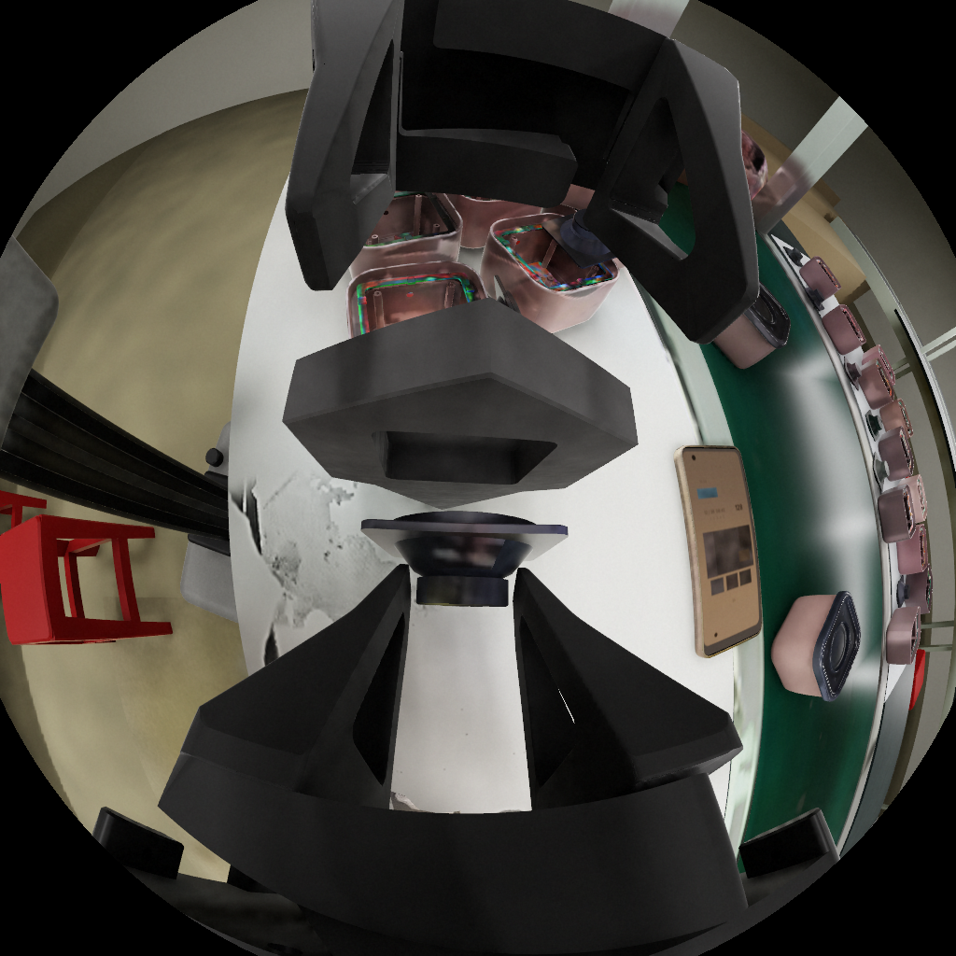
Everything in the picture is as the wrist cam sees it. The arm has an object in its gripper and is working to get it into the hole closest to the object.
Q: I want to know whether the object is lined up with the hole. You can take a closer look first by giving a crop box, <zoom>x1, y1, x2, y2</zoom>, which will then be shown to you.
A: <zoom>230, 230, 630, 630</zoom>
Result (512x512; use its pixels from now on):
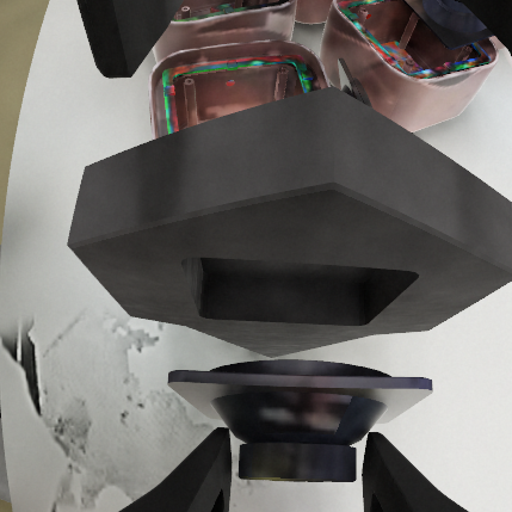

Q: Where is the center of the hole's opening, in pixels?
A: [292, 299]

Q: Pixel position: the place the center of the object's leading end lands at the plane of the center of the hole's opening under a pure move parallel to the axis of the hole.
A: [301, 293]

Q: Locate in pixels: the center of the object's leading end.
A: [299, 380]

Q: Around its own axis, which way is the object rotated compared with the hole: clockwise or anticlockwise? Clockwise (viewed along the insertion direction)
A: Anticlockwise

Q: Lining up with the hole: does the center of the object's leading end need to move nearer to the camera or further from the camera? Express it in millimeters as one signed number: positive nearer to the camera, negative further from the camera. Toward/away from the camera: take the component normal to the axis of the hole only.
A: -5.3

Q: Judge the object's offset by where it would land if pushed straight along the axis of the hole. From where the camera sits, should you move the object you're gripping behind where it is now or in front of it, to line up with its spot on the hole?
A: Behind

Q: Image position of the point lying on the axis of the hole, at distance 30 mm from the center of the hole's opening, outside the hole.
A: [289, 412]

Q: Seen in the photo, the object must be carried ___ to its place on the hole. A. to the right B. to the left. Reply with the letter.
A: B

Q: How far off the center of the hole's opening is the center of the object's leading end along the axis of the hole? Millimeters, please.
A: 22.4 mm

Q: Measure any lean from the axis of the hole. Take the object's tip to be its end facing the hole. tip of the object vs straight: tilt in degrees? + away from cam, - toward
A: +6°

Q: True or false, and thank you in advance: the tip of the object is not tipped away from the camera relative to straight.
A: False

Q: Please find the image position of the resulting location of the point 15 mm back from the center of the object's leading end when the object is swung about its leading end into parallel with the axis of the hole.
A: [298, 441]
